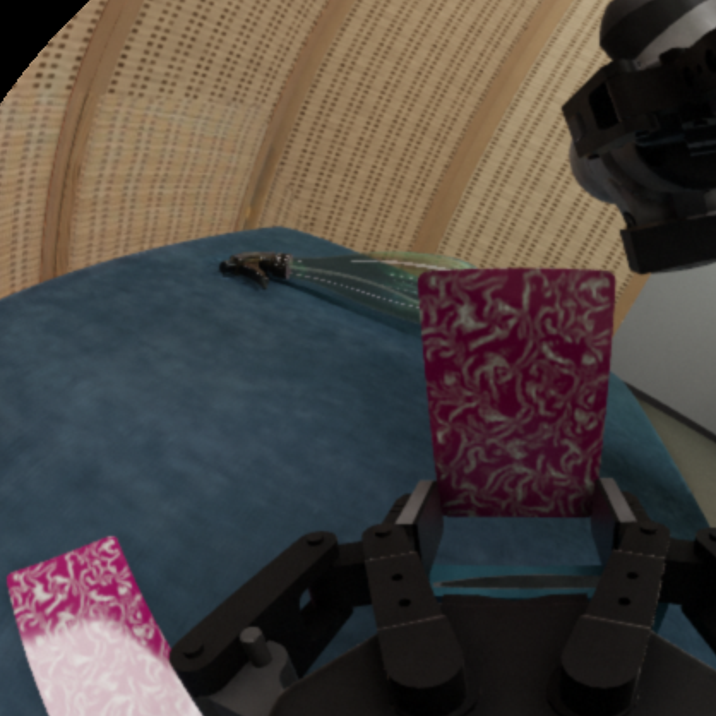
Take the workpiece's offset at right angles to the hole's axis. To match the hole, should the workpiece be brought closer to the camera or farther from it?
Closer
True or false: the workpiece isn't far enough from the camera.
False
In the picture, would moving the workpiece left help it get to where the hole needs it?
No
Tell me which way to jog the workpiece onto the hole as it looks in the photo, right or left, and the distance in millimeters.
Right, 7.4 millimeters
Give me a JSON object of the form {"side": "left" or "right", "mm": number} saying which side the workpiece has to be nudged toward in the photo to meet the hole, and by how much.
{"side": "right", "mm": 7.4}
